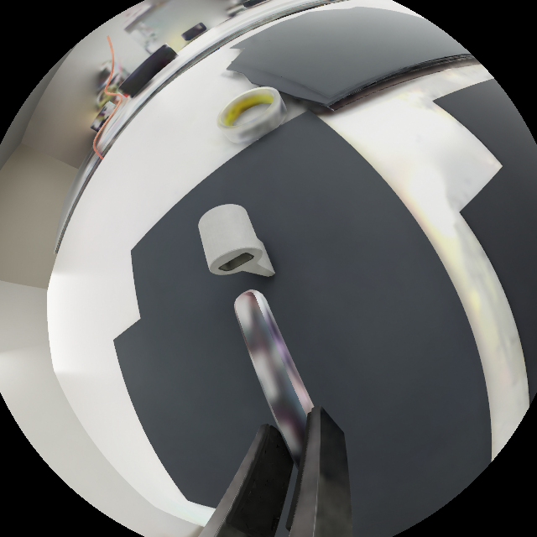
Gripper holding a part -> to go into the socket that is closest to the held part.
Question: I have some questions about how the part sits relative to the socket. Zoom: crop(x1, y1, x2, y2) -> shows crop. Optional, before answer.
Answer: crop(120, 220, 320, 420)
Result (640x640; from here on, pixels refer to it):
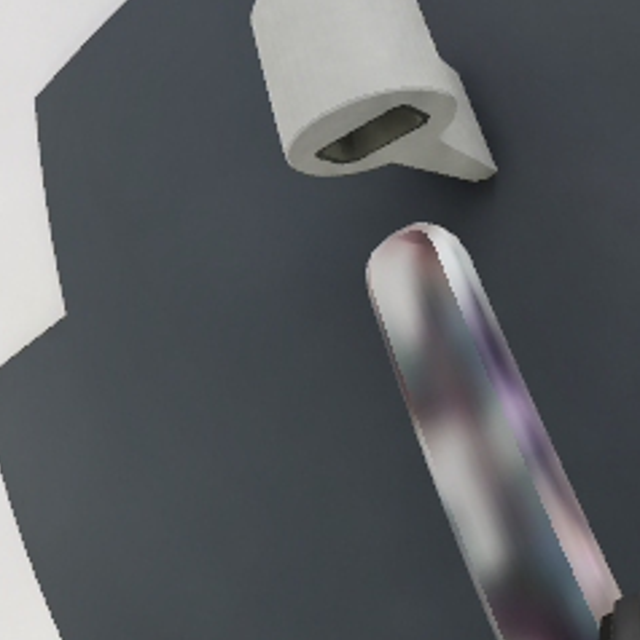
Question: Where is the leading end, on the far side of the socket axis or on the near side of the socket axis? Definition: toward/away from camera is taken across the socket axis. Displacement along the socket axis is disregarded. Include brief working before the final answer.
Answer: Leading end at [405, 238], socket at [373, 136]
Gap along the axis ≈ 24.3 mm
Pushed straight in, it lands at [366, 123]
Its miss has a component of 14.4 px to the near side
Scale that way ≈ 1.97 px/mm
Offset = 14.4 / 1.97 = 7.3 mm
Answer: Near side
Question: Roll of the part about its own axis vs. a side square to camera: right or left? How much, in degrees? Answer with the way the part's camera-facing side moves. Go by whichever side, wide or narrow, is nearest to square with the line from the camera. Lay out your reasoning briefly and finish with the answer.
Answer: Across its leading end, its midline runs from [380, 255] to [430, 221]
Square to the camera, that would run from [374, 250] to [436, 227]
So it's rolled about 26° left
Answer: Left, 26°
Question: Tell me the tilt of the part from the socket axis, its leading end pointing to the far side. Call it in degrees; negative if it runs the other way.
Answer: 19
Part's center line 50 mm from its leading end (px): [506, 497]
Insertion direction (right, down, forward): [-0.35, -0.88, 0.31]
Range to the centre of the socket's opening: 13.5 cm
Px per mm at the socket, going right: 4.8
